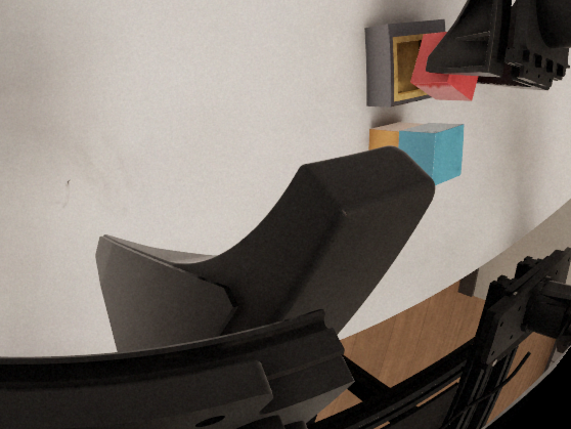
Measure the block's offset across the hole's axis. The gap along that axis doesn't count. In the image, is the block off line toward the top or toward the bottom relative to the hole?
Toward the bottom

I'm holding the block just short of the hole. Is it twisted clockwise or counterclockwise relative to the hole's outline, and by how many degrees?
Clockwise, 27.3 degrees.

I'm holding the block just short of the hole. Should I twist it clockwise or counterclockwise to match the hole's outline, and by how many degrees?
Counterclockwise, 27.3 degrees.
